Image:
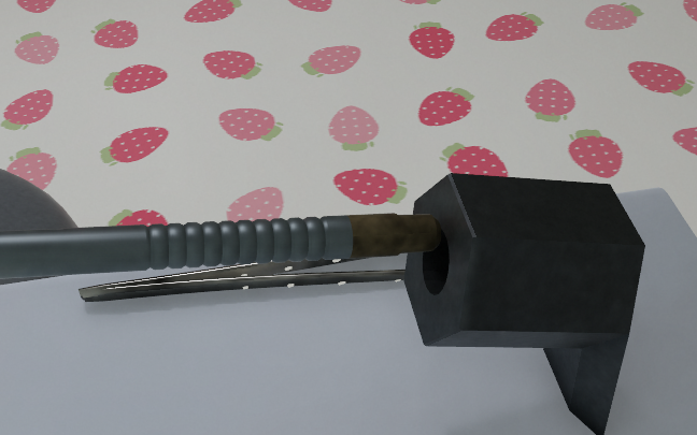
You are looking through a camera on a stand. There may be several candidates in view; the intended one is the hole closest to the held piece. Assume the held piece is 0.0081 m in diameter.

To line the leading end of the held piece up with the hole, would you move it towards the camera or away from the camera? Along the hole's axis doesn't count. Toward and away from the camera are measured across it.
away
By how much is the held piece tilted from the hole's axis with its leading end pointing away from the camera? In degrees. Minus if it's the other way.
-2
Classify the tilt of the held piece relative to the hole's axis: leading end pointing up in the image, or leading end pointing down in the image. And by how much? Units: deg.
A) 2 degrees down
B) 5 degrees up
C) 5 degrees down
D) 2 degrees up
B
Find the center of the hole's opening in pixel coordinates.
(435, 260)
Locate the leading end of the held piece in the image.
(436, 232)
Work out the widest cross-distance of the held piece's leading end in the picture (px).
37
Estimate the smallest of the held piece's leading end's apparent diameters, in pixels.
13
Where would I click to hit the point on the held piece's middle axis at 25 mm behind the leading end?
(310, 238)
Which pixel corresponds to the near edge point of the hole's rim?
(449, 262)
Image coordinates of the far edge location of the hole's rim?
(422, 259)
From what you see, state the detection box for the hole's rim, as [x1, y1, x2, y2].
[422, 227, 449, 295]
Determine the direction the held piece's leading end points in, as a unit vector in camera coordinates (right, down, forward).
[0.96, -0.04, 0.26]
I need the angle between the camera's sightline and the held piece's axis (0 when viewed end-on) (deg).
69
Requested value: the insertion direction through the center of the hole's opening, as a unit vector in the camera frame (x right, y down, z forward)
[0.96, 0.06, 0.29]
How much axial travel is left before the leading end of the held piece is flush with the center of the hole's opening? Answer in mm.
1.4 mm
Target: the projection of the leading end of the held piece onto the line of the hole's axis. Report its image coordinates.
(428, 260)
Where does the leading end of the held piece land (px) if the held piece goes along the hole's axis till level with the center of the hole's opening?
(443, 232)
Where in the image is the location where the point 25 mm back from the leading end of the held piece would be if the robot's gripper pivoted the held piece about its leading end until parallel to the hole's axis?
(311, 225)
